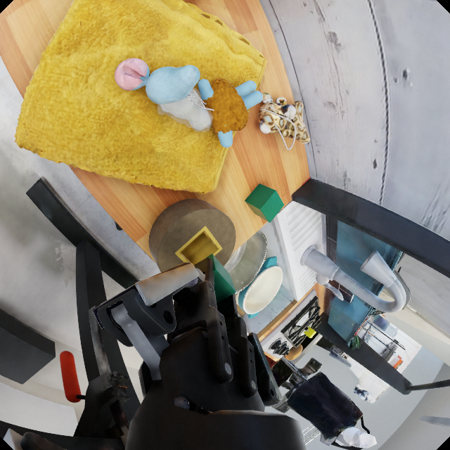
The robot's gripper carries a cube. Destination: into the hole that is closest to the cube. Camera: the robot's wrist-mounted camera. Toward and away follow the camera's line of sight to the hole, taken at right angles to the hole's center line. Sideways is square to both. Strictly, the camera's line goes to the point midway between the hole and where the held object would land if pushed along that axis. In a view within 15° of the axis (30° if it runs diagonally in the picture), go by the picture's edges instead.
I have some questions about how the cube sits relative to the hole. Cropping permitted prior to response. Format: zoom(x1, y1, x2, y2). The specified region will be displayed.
zoom(150, 220, 260, 330)
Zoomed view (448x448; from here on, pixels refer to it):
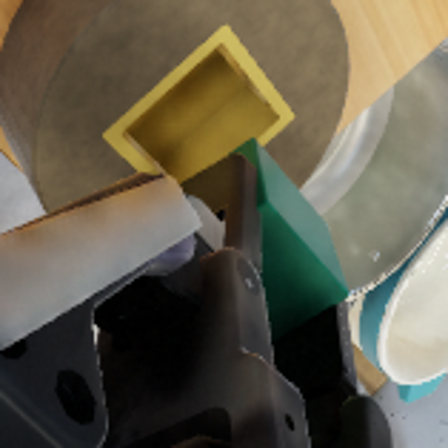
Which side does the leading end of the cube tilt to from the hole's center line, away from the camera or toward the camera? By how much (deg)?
23 deg away
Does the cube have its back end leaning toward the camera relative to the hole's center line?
yes
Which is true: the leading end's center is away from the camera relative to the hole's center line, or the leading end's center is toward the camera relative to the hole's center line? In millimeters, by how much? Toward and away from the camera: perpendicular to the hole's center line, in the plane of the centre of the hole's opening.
7 mm away
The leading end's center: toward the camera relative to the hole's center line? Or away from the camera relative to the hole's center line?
away
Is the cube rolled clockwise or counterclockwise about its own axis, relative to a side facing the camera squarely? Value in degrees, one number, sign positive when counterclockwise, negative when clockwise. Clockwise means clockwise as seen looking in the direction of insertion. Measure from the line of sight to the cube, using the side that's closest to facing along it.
+30
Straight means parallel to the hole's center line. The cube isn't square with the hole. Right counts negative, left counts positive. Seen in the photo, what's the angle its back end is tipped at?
15°
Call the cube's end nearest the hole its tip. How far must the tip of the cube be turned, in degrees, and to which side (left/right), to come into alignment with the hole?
15 degrees, left
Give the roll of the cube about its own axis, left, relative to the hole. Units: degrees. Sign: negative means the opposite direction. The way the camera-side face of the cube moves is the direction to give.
+2
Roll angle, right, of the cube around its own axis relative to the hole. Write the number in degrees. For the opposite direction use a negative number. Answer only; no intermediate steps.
-2
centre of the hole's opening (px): (204, 125)
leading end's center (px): (239, 216)
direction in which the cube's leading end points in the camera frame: [-0.14, -0.30, 0.94]
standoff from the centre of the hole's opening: 23 mm
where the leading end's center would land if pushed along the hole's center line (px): (193, 162)
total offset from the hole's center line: 10 mm
